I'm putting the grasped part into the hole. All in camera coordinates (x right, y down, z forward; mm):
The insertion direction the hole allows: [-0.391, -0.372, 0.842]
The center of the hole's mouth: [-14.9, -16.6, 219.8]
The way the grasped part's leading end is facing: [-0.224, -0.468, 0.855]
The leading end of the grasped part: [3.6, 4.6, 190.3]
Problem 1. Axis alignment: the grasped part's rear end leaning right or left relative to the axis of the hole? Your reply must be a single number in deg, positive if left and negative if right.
10
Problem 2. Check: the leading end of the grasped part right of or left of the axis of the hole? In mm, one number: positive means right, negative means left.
3
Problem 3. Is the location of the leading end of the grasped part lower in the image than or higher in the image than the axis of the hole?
Lower
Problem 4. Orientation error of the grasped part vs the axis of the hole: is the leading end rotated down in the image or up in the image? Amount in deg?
Up, 5°
